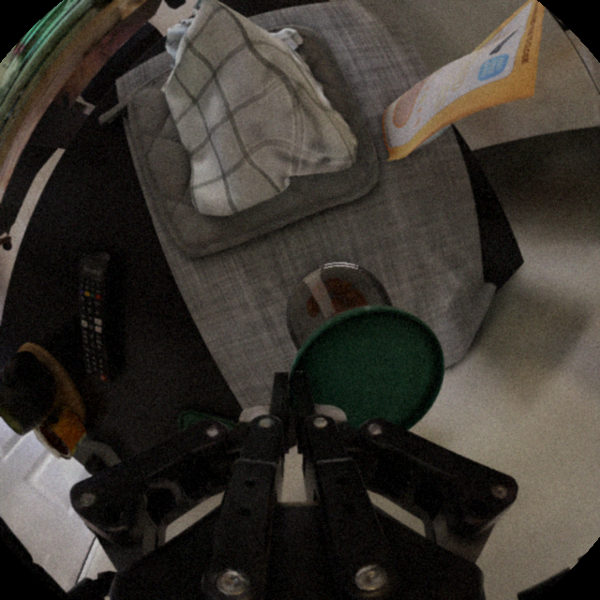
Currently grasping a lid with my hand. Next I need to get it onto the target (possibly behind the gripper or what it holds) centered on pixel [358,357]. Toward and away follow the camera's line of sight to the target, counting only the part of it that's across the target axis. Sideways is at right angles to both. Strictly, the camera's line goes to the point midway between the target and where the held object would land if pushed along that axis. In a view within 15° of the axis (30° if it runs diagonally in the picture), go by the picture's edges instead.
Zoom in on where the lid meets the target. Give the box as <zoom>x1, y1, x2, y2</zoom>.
<zoom>260, 230, 490, 460</zoom>
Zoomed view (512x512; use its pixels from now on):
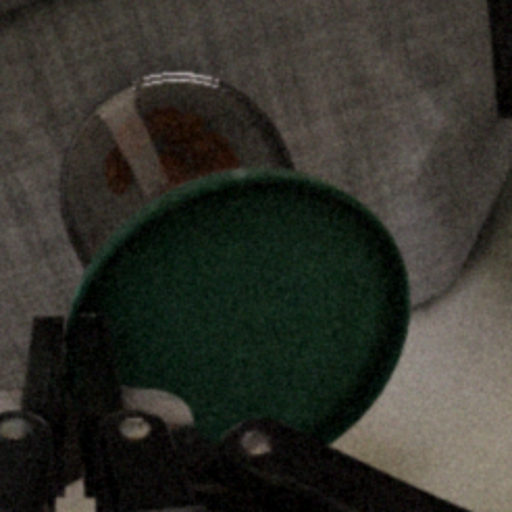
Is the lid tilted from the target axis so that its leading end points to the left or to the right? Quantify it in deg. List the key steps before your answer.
Leading end at [243, 336]
10 mm back along its center line: [254, 358]
If it were straight, that would be at [253, 361]
The difference has a component of 1.5 px to the right
At about 4.29 px/mm, that's 1.5 / 4.29 = 0.3 mm
Its tail end leans asin(0.3 / 10) = 2° that way, so its leading end points to the left
So: Left, 2°
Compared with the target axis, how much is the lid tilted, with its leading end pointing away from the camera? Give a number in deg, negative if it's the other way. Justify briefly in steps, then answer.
Leading end at [243, 336]
10 mm back along its center line: [254, 358]
If it were straight, that would be at [253, 361]
The difference has a component of 2.2 px nearer to the camera
At about 3.09 px/mm, that's 2.2 / 3.09 = 0.7 mm
Its tail end leans asin(0.7 / 10) = 4° that way, so its leading end points further from the camera
So: 4
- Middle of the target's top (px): [219, 283]
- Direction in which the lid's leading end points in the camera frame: [-0.03, -0.24, 0.97]
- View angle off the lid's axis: 36°
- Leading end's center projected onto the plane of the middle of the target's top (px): [219, 283]
